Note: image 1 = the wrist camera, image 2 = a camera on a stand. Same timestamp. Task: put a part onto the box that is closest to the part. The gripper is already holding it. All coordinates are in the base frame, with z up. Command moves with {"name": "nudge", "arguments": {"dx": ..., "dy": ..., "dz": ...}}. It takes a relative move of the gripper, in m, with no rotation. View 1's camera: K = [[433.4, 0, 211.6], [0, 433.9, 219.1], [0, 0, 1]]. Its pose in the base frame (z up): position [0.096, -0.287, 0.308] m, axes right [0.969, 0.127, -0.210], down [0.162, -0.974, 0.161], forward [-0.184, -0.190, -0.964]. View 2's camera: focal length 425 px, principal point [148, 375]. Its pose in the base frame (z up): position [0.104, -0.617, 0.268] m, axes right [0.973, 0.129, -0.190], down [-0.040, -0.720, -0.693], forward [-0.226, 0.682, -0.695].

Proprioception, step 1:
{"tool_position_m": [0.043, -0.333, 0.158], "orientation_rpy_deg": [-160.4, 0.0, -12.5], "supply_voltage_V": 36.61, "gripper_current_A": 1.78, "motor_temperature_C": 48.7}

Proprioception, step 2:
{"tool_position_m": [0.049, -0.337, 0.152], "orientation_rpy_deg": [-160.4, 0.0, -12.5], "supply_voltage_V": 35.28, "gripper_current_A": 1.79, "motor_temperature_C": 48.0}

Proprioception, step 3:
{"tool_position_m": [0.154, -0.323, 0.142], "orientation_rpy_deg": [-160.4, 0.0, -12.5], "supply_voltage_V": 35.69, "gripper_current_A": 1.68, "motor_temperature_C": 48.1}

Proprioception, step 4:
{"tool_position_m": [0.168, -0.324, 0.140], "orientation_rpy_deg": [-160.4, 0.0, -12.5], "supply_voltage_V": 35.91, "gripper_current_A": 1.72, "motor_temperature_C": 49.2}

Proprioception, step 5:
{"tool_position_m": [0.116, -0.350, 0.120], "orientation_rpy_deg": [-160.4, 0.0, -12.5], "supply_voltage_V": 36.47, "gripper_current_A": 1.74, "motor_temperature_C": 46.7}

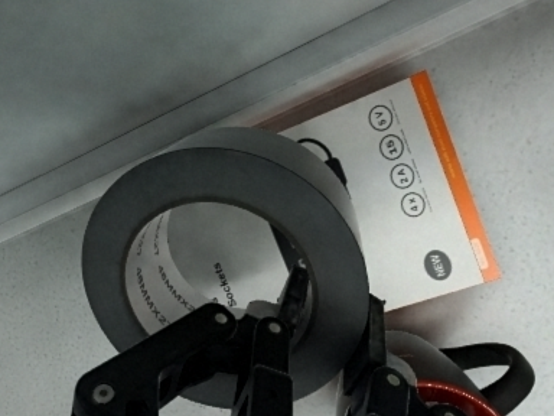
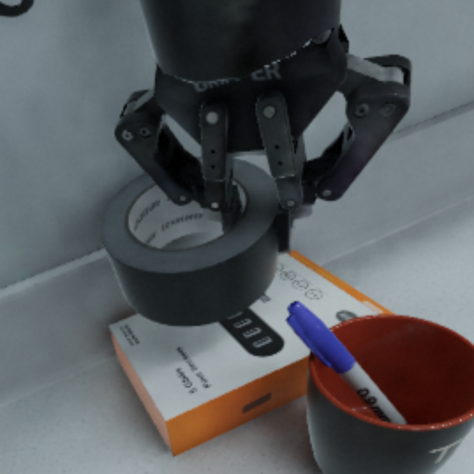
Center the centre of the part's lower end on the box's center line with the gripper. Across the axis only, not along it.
{"name": "nudge", "arguments": {"dx": 0.030, "dy": -0.001, "dz": 0.000}}

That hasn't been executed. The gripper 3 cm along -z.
{"name": "nudge", "arguments": {"dx": 0.000, "dy": 0.000, "dz": -0.030}}

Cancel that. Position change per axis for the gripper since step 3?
[-0.038, -0.027, -0.022]
